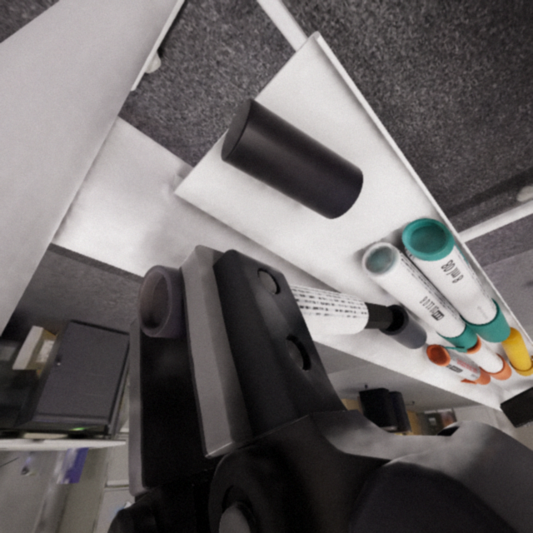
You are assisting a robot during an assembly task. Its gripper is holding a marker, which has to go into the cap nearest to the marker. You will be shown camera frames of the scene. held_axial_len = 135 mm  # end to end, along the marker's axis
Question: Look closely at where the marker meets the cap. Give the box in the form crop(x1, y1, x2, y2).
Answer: crop(330, 250, 440, 360)
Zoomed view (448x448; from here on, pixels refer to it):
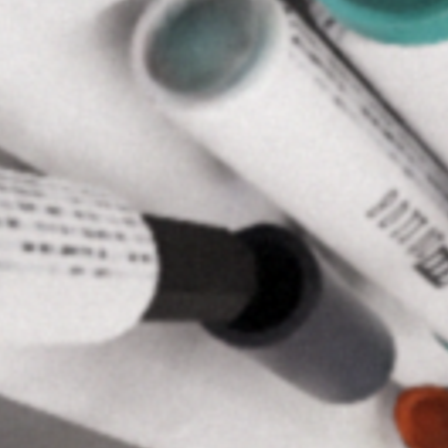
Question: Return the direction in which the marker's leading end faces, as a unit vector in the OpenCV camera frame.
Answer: [0.67, 0.16, 0.72]
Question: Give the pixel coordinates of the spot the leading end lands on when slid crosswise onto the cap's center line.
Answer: (198, 241)
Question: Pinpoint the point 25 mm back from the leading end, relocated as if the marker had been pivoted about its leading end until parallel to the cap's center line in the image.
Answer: (129, 213)
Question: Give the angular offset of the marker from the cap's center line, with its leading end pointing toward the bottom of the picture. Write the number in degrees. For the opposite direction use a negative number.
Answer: -15.2
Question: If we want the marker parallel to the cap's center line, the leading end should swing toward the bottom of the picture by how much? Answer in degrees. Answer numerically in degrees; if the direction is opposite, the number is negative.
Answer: +15.2
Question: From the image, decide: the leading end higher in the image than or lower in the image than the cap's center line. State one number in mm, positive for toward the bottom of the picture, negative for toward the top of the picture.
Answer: +5.1
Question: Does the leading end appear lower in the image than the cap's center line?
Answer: Yes
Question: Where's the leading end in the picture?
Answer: (208, 273)
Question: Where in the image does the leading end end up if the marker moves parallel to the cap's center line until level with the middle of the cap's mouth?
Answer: (262, 315)
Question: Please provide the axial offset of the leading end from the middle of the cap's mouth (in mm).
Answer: 20.5 mm
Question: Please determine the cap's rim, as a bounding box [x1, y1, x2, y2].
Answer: [202, 236, 305, 333]
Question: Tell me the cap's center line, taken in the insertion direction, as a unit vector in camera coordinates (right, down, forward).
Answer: [0.65, 0.42, 0.63]
